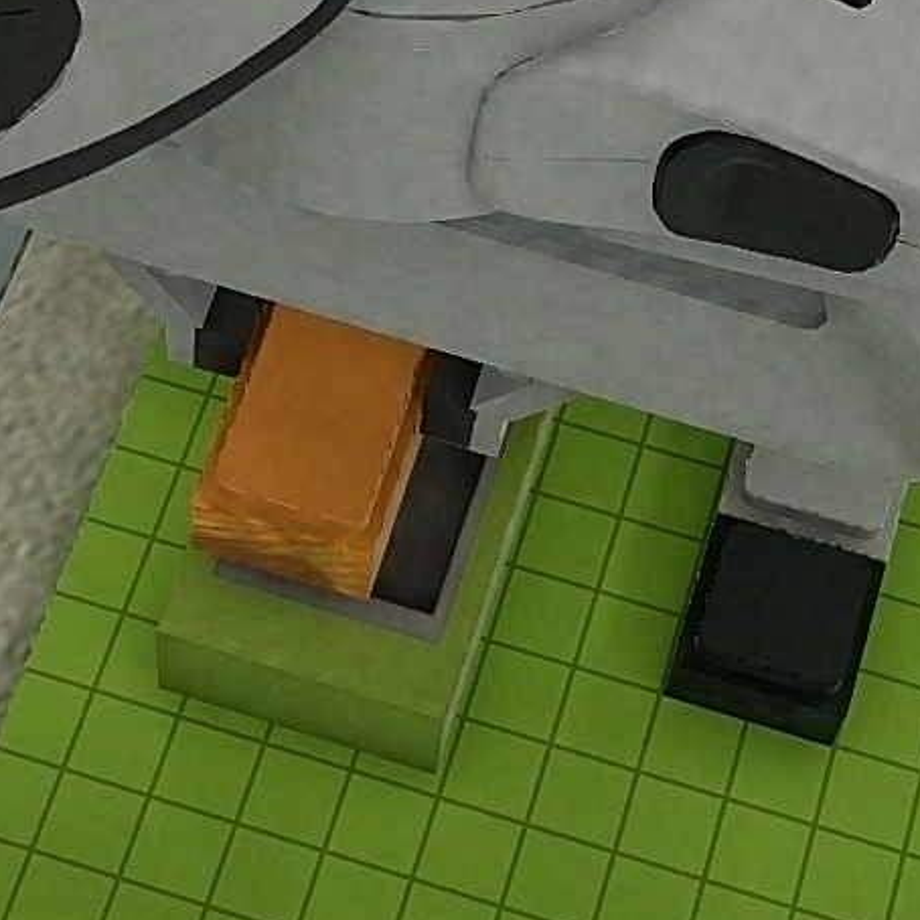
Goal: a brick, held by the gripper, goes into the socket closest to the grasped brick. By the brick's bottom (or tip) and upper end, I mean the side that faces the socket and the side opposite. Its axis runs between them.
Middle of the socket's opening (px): (392, 422)
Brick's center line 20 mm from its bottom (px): (338, 365)
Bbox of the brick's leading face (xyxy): [192, 243, 471, 601]
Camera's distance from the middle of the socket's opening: 51.2 cm
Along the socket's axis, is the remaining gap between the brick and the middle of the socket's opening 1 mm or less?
No
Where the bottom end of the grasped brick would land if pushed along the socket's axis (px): (333, 437)
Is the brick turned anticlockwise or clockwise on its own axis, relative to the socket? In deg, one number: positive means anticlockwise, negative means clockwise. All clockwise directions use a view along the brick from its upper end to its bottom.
1
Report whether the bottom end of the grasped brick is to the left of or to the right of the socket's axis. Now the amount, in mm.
Left, 10.3 mm
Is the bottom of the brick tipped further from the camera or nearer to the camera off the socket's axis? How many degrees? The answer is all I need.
Further, 2°
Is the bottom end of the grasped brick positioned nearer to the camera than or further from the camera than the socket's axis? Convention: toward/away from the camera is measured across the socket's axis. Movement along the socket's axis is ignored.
Nearer
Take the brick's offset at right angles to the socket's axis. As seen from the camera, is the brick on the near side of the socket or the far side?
near
